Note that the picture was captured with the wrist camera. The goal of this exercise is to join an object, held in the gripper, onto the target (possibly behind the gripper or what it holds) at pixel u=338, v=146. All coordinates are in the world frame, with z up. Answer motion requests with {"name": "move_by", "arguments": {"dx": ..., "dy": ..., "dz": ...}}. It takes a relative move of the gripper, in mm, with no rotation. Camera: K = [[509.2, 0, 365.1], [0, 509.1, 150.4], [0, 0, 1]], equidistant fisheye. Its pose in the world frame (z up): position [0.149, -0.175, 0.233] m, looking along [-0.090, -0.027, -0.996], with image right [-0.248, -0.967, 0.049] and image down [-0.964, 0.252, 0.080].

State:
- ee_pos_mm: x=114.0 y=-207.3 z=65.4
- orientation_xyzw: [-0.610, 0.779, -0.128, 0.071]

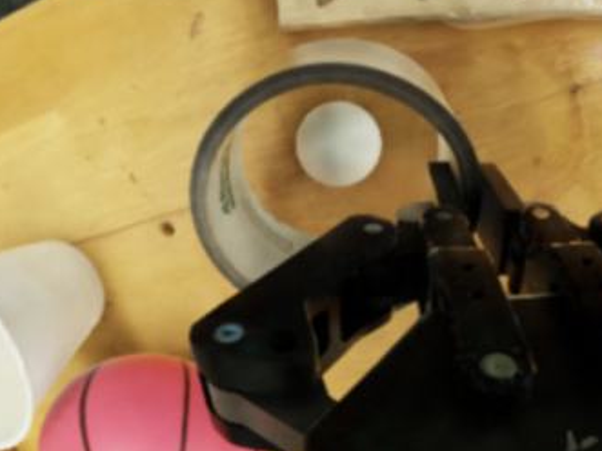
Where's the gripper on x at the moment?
114.0 mm
